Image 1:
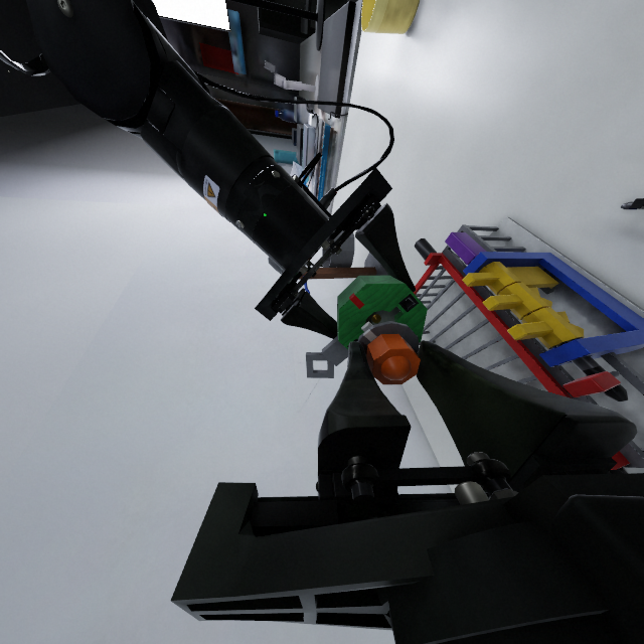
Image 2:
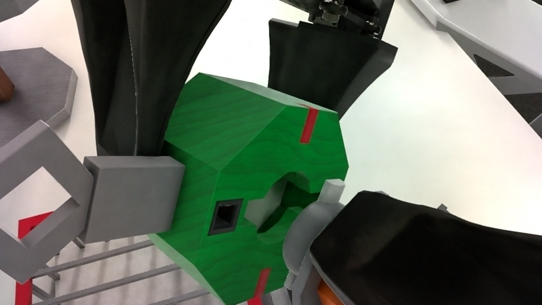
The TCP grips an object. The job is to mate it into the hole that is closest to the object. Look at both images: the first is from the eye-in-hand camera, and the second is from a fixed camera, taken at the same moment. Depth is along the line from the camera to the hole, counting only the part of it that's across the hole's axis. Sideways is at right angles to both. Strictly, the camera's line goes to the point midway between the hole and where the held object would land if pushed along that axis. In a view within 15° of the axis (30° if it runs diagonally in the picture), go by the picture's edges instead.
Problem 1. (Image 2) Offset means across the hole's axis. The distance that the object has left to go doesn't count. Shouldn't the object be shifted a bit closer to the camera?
No

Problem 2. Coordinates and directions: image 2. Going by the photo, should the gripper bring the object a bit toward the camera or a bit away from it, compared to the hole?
A bit away from the camera, 4.9 mm.

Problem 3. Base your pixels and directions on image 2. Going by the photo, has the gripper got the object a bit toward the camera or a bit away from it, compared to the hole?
A bit toward the camera, 4.9 mm.

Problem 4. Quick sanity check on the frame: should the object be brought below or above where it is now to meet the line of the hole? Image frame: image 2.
Above

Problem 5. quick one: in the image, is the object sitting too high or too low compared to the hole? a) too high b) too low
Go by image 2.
b

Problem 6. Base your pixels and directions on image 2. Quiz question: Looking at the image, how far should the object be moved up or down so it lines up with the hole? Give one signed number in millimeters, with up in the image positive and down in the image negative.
+2.4 mm

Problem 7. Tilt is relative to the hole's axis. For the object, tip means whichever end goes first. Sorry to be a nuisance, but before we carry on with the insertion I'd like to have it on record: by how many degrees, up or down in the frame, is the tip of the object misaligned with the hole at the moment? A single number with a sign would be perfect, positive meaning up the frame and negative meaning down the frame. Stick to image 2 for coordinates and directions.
+5°
